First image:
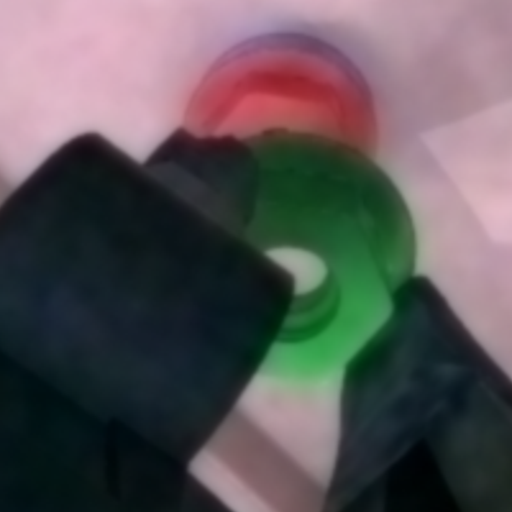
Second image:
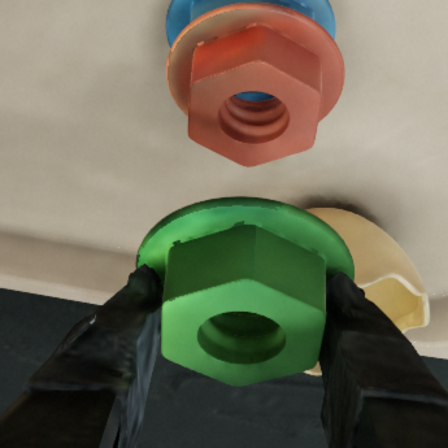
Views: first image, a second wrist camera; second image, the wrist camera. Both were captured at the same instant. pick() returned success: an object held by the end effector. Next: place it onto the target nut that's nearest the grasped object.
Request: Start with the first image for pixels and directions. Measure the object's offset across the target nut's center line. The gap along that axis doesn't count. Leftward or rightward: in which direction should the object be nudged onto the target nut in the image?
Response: Leftward

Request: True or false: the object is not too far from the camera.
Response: True

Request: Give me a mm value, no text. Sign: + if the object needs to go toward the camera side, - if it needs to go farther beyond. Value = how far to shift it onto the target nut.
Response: -1.6

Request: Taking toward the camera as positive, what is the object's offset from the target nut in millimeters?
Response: 1.6 mm
